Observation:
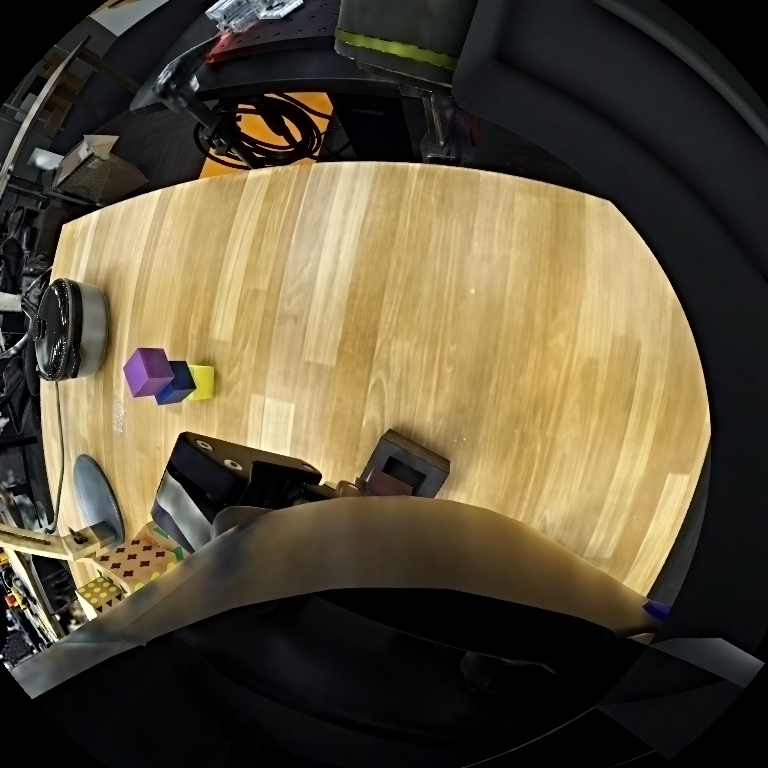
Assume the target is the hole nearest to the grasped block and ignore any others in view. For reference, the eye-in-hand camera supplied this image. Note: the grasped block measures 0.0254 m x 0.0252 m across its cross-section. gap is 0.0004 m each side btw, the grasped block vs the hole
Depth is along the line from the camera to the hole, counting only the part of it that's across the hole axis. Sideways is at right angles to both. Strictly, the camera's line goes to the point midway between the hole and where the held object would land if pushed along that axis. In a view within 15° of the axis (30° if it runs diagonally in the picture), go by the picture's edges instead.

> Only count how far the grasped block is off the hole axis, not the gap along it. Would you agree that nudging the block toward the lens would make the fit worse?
No
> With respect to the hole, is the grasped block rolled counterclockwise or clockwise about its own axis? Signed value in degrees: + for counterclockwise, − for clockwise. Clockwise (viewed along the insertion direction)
-2
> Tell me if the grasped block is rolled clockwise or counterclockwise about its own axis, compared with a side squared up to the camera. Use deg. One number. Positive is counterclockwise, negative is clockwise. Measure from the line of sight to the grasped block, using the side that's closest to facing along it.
-14
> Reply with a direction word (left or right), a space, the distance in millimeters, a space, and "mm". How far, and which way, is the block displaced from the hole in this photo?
left 5.2 mm
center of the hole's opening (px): (398, 482)
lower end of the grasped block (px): (383, 493)
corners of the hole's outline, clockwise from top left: (389, 455), (427, 476), (407, 509), (370, 489)
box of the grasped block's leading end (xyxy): [355, 466, 412, 517]
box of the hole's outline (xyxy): [370, 455, 427, 509]
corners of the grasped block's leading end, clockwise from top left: (374, 466), (412, 487), (392, 517), (355, 498)
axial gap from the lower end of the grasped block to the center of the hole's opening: 12.5 mm
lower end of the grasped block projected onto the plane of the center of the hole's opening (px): (387, 485)
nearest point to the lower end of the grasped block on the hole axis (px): (394, 490)
